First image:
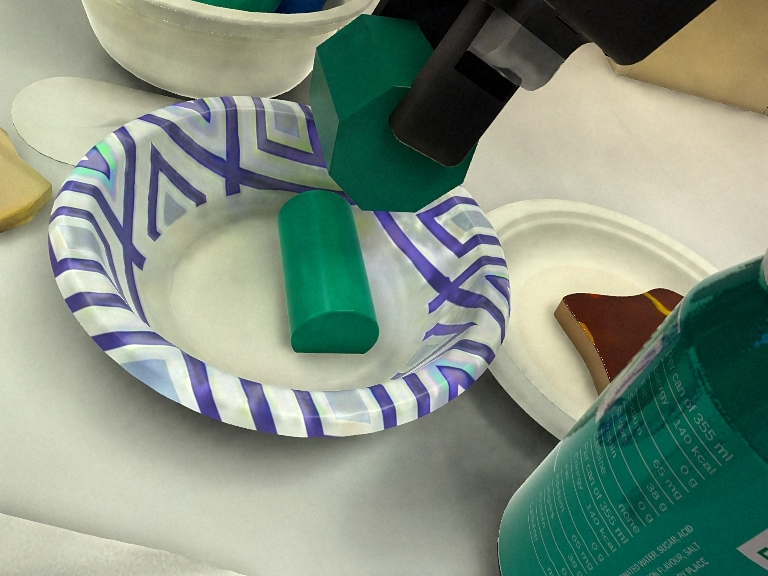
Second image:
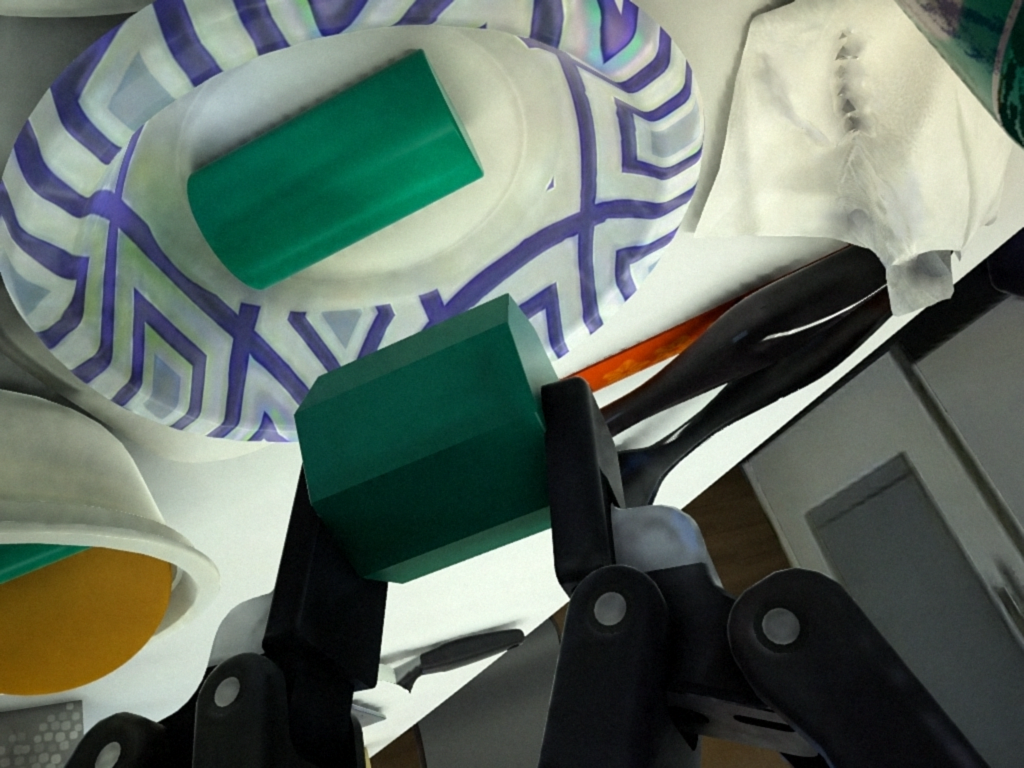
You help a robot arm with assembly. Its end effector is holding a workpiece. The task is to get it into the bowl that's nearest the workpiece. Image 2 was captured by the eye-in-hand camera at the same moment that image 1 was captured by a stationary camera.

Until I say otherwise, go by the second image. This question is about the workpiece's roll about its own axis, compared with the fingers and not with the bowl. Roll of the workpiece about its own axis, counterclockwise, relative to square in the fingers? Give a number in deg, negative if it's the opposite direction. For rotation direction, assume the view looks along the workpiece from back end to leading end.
-1.7

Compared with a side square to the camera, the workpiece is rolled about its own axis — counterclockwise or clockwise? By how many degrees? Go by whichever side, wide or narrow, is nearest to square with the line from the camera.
17.2 degrees counterclockwise

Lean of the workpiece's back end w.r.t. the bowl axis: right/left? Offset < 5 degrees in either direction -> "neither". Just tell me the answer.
neither

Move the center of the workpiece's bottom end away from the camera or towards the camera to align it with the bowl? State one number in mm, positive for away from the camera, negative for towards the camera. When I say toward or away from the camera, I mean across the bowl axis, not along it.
16.1

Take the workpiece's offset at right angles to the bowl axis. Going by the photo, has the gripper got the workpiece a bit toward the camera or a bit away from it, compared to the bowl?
A bit toward the camera, 16.1 mm.

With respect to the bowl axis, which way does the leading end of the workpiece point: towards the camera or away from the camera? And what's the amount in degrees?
3.2 degrees towards

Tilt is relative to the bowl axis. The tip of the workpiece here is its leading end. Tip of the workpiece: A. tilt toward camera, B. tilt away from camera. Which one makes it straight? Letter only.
B

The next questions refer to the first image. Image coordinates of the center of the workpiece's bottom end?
[374, 170]

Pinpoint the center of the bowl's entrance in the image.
[304, 229]

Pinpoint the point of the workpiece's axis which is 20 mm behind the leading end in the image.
[389, 112]

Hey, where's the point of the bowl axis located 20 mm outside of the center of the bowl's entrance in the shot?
[316, 182]

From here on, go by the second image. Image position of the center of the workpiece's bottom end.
[427, 351]

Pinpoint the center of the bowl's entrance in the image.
[399, 276]

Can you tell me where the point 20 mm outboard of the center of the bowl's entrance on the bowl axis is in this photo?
[421, 347]

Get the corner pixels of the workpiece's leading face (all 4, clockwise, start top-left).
[311, 374], [506, 288], [536, 328], [361, 403]

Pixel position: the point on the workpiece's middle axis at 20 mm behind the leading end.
[454, 444]

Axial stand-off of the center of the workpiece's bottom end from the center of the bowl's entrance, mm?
30.9 mm

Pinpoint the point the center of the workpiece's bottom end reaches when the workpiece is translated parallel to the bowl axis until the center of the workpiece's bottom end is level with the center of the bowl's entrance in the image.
[390, 230]

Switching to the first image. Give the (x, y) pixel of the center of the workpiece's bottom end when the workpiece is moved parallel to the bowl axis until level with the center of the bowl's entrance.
[350, 243]
